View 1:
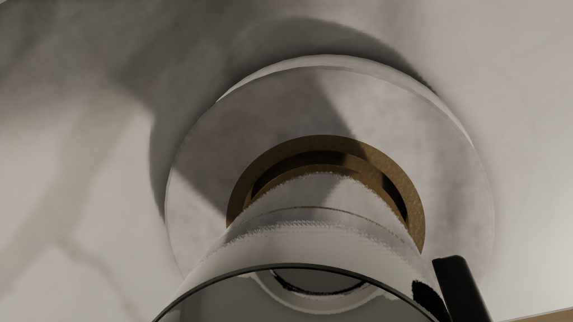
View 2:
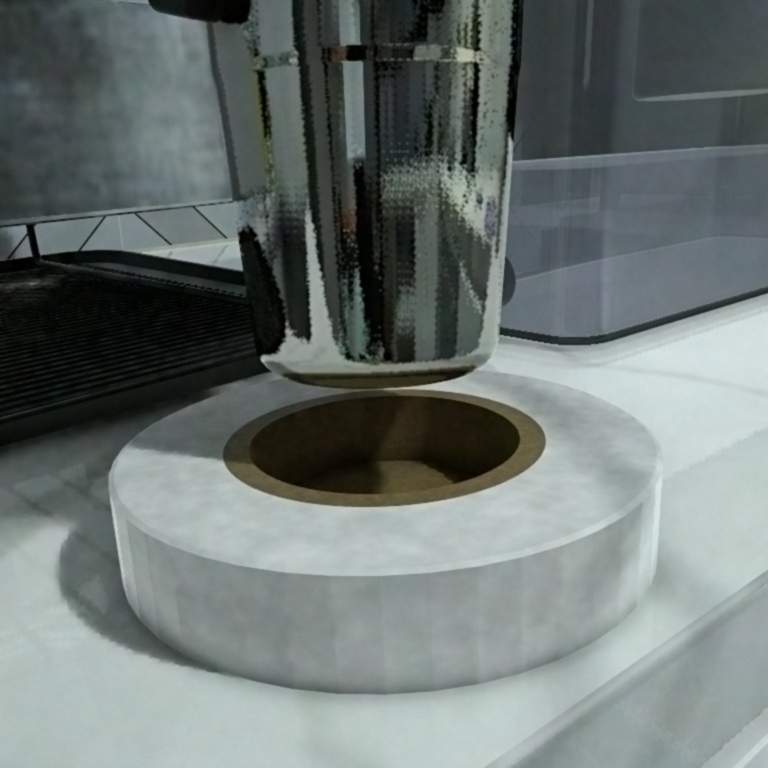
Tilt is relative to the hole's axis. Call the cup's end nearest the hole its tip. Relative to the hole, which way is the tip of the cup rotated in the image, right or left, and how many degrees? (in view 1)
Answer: Left, 1.6 degrees

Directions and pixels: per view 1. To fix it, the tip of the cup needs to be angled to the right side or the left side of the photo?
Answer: It needs to be angled to the right side.

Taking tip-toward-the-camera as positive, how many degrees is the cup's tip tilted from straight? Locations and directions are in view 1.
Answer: -4.3 degrees

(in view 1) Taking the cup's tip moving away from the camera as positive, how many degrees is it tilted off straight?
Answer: 4.3°

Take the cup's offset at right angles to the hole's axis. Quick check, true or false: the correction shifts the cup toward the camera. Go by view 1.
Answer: False

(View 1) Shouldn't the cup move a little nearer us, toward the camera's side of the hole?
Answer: No
